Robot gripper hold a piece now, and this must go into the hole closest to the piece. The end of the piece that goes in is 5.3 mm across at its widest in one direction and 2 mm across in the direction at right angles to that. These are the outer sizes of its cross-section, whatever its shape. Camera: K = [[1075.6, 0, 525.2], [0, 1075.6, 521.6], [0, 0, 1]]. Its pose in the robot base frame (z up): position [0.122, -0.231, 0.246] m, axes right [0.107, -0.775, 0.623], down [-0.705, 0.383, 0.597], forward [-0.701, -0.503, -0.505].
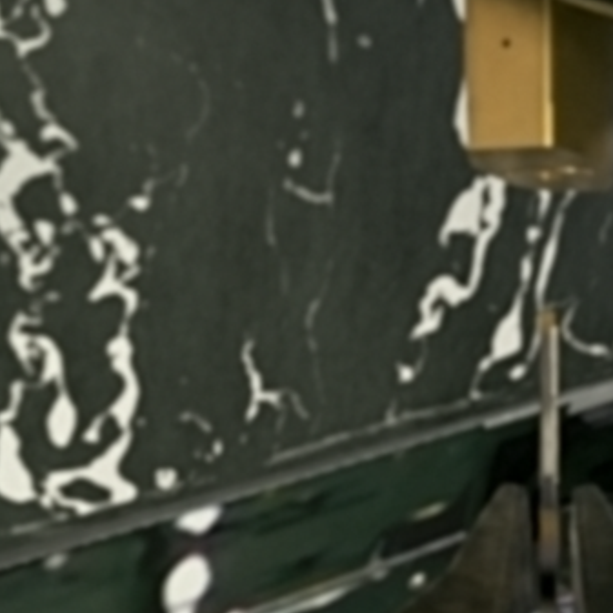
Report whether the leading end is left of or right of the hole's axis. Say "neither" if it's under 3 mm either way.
neither
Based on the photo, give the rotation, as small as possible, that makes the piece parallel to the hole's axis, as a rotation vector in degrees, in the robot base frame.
[0, 0, 0]
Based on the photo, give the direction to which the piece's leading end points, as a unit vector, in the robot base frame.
[0.84, -0.26, -0.48]
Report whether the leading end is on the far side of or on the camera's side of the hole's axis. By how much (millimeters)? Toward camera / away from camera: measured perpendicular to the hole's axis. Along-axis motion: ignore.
Far side, 0.3 mm
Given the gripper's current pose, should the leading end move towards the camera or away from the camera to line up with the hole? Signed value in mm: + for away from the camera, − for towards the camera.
-0.3
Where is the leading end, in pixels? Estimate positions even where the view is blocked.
(547, 312)
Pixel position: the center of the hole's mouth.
(549, 175)
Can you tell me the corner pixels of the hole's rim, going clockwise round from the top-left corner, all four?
(534, 173), (553, 172), (562, 177), (544, 178)
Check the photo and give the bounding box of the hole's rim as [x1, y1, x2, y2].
[534, 172, 562, 178]
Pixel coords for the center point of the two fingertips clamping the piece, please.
(544, 471)
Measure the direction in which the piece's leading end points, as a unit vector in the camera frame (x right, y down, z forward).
[-0.01, -0.98, -0.21]
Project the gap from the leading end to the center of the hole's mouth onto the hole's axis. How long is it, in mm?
16.7 mm
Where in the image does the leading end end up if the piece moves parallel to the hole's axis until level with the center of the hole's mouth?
(545, 175)
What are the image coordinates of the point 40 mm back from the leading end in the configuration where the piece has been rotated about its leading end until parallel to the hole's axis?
(550, 612)
